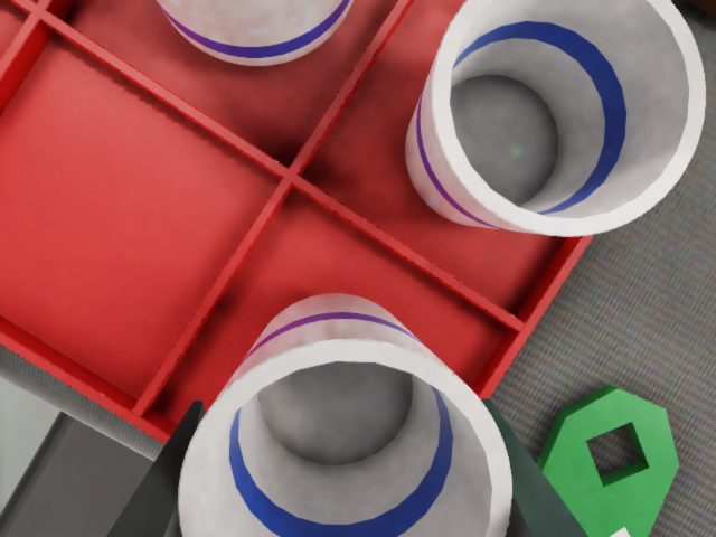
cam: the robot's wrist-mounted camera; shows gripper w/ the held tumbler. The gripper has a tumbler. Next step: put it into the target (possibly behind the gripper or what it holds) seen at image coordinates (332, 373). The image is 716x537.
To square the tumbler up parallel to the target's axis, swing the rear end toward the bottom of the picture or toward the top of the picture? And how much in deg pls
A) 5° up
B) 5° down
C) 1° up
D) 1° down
A
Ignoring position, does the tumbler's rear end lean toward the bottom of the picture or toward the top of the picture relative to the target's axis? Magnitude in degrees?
5° down
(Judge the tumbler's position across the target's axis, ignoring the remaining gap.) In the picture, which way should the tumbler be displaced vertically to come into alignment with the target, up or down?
Down
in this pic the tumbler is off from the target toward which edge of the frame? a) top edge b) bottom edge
a
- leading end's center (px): (334, 377)
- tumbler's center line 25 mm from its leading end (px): (338, 410)
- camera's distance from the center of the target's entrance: 17.4 cm
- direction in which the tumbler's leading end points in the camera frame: [-0.07, -0.12, 0.99]
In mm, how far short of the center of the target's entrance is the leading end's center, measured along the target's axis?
Can't tell exactly when looking along the axis: roughly 0 to 16 mm. A look from the side would settle it.
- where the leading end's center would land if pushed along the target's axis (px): (333, 369)
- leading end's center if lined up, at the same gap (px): (333, 381)
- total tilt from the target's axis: 5°
